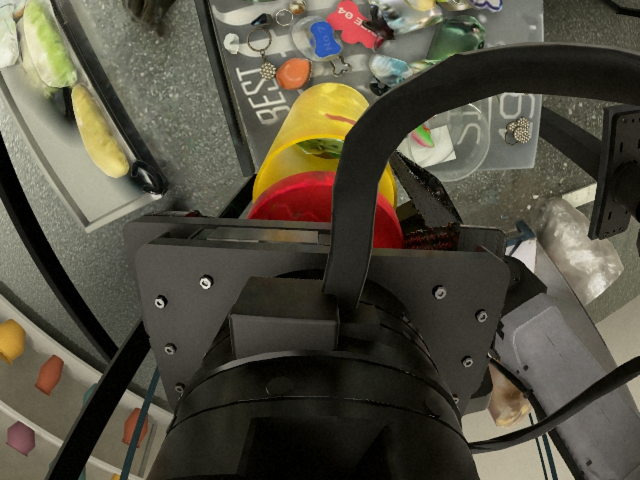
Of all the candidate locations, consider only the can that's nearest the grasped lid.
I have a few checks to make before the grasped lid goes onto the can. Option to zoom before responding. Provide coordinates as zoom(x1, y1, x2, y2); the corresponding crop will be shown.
zoom(180, 70, 430, 320)
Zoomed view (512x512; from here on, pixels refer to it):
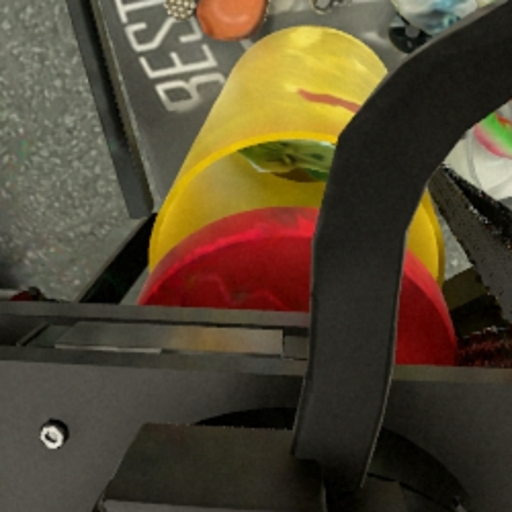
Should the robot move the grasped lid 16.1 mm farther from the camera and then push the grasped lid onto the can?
No. That move goes the wrong way. Shift the grasped lid 16.1 mm closer to the camera. Then push it straight on.
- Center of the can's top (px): (296, 274)
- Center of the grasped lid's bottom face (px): (291, 353)
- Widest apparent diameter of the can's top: 297 px
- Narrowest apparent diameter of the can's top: 256 px
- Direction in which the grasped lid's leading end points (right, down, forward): [0.03, -0.60, 0.80]
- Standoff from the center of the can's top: 14.8 mm
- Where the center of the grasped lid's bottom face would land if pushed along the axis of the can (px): (292, 322)
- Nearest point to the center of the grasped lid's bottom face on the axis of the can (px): (295, 304)
